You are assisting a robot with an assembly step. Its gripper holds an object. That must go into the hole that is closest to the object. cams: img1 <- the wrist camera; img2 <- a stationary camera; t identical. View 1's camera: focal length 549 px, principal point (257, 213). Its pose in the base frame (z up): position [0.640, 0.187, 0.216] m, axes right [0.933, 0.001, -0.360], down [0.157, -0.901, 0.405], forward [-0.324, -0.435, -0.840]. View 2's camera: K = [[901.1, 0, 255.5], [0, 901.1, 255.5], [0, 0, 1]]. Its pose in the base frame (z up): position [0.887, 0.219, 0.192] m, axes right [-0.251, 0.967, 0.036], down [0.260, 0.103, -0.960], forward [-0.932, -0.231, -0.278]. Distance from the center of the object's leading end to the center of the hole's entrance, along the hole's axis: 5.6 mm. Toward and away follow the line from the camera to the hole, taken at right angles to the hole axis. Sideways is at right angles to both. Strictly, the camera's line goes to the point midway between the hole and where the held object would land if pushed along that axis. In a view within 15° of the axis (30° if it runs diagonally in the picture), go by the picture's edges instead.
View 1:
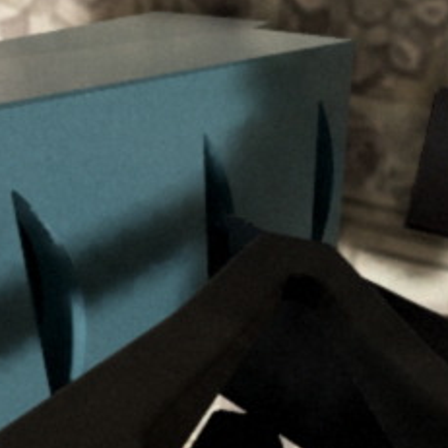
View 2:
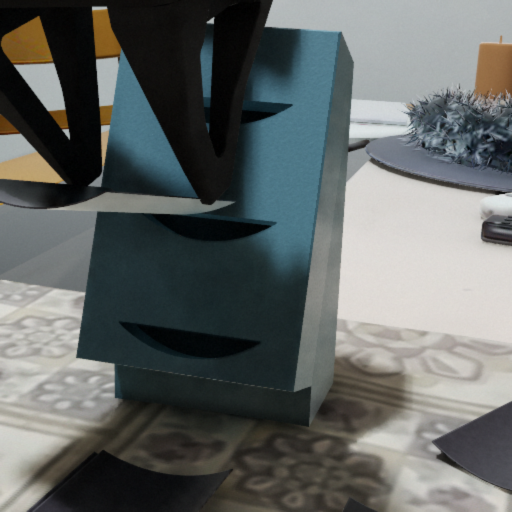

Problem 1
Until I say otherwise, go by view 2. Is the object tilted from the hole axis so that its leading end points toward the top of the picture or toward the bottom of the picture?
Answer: up
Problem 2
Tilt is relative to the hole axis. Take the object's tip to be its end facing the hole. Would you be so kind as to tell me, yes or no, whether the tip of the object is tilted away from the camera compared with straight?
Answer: No
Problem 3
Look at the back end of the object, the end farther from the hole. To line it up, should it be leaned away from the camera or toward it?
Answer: Toward it
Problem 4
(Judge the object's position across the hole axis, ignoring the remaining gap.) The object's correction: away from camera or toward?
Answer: Toward the camera.
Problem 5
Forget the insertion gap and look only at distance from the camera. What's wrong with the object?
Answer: Too far from the camera.
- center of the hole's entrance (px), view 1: (221, 237)
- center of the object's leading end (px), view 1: (220, 298)
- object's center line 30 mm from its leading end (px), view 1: (333, 363)
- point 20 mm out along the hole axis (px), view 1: (287, 266)
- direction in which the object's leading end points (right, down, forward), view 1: [-0.82, -0.39, 0.42]
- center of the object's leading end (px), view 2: (170, 203)
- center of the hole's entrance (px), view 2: (202, 227)
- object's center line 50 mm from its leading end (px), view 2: (91, 199)
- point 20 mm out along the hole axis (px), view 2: (186, 220)
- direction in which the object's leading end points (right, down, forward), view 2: [0.39, -0.02, 0.92]
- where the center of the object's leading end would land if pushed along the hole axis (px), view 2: (175, 206)
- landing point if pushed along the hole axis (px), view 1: (203, 289)
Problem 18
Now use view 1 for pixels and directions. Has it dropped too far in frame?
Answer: Yes
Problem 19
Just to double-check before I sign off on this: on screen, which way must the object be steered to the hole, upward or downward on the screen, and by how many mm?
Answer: Upward, 12.9 mm
